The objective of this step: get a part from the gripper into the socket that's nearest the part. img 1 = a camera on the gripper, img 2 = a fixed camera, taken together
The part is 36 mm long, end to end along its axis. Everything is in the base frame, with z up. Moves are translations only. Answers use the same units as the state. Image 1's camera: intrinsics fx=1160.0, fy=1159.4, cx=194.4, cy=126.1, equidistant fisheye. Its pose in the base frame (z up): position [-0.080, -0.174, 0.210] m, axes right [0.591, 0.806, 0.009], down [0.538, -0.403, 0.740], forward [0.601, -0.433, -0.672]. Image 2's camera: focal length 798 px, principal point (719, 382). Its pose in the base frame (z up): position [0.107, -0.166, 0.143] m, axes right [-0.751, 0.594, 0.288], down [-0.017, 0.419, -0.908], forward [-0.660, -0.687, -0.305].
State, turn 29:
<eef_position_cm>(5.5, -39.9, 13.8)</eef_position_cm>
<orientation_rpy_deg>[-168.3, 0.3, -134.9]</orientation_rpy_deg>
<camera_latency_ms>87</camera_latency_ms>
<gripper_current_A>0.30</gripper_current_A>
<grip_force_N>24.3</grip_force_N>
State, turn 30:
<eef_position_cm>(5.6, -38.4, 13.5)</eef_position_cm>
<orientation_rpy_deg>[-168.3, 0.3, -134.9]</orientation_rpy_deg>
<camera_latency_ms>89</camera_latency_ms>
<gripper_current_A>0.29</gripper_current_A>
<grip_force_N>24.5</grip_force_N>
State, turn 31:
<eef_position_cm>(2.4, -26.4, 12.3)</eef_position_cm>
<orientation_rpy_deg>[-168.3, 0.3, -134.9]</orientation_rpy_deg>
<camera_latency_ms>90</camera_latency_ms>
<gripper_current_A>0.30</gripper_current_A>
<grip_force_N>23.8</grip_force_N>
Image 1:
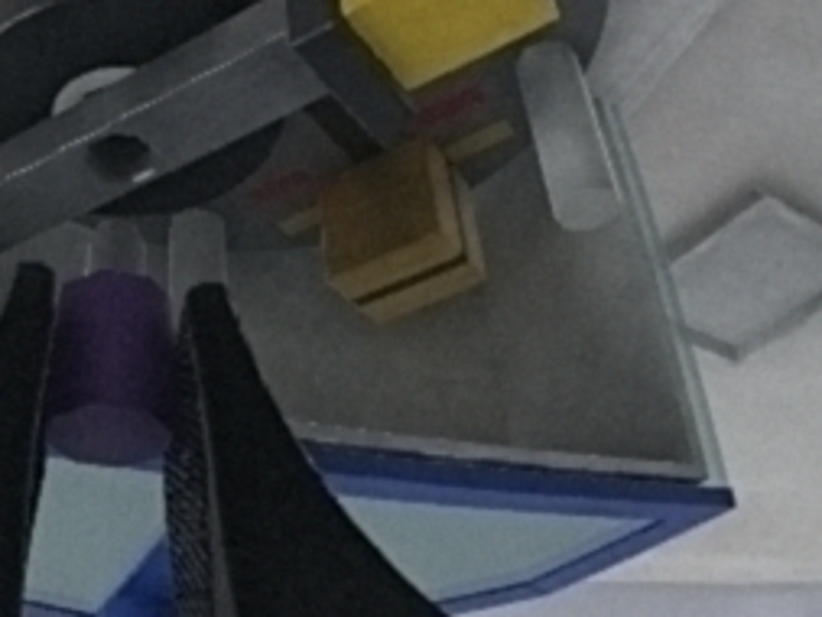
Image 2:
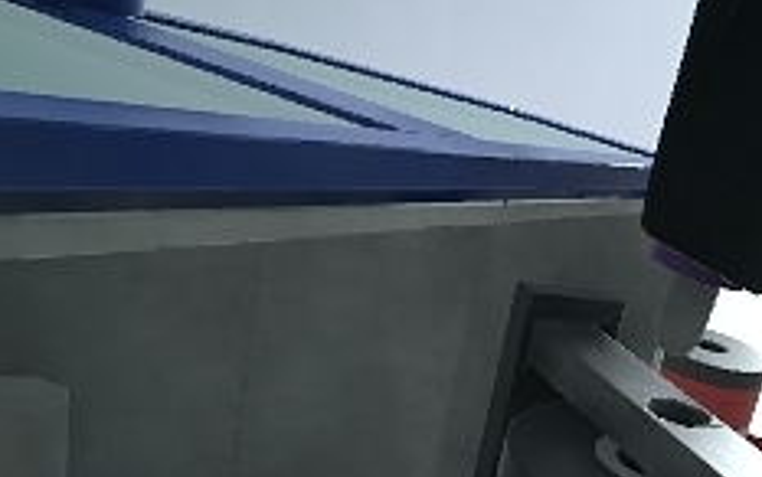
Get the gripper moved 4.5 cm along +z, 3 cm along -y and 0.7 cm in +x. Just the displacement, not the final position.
(0.7, -3.0, 4.5)
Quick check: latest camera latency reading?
90 ms
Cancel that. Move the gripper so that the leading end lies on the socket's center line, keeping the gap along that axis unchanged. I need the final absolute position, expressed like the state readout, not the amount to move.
(2.1, -26.1, 12.3)
